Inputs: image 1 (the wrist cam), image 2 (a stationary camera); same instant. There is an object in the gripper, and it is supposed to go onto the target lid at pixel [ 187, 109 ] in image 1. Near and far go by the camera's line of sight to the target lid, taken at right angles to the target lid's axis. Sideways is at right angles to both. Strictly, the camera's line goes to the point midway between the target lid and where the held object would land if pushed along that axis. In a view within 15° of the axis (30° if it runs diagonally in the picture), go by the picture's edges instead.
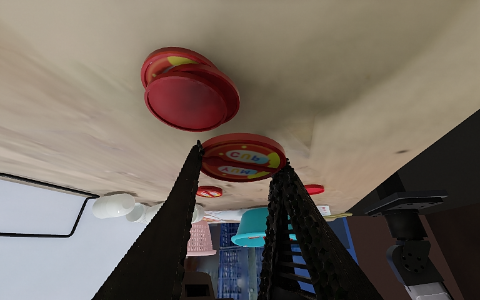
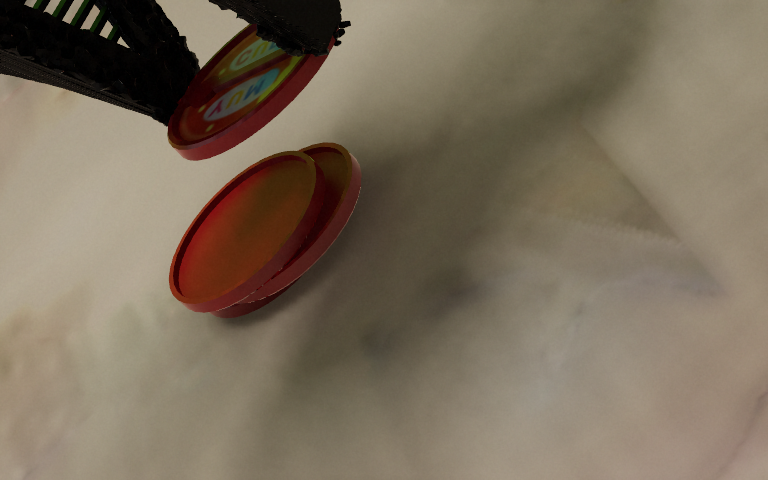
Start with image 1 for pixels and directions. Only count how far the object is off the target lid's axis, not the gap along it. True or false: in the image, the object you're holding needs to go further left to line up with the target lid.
True
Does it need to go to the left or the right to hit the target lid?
left
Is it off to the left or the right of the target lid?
right
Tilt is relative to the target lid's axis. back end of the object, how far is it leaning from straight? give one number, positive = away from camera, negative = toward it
-3°
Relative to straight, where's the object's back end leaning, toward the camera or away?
It's leaning toward the camera.
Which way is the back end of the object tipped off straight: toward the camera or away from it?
The back end is tipped toward the camera.
